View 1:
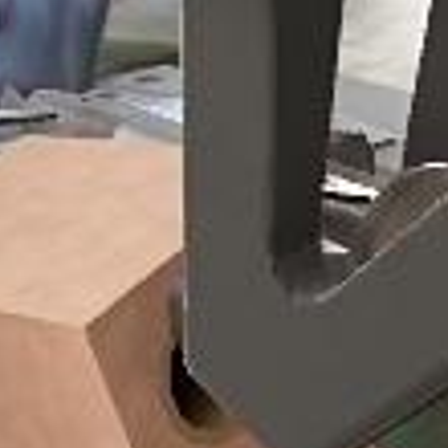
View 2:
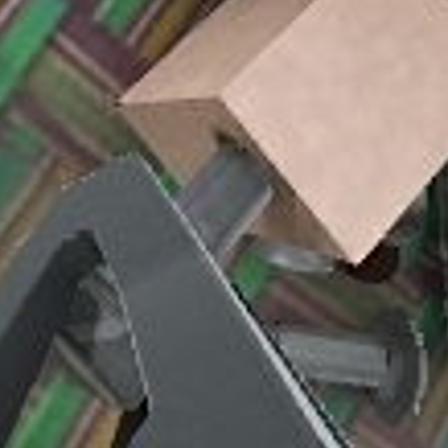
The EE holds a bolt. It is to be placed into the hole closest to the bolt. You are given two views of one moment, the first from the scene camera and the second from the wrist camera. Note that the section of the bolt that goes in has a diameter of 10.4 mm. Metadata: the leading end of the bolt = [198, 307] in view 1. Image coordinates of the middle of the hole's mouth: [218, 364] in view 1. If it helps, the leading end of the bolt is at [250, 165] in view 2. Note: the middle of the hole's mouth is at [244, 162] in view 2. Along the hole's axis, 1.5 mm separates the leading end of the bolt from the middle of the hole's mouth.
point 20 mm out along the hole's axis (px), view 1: [385, 398]
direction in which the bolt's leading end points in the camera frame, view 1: [-0.78, -0.06, 0.63]
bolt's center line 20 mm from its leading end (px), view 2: [161, 270]
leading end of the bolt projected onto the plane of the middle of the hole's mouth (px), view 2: [257, 158]
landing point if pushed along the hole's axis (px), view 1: [186, 305]

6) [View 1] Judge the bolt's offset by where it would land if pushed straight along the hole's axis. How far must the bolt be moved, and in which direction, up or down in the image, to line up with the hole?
5 mm down

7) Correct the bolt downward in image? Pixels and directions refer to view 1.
Yes

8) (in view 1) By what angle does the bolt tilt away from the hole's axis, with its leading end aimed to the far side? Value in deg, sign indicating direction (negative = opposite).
2

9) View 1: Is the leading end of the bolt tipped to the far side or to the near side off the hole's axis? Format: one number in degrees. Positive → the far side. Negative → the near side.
2

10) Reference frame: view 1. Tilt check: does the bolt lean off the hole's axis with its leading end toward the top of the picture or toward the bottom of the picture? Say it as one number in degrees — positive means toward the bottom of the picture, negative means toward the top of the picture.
5

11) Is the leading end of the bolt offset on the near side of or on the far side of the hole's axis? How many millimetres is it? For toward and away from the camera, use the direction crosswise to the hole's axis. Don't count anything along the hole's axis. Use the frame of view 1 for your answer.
6 mm to the near side

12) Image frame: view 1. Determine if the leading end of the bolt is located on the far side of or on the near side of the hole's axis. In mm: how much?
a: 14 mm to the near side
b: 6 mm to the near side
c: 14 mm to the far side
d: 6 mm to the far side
b
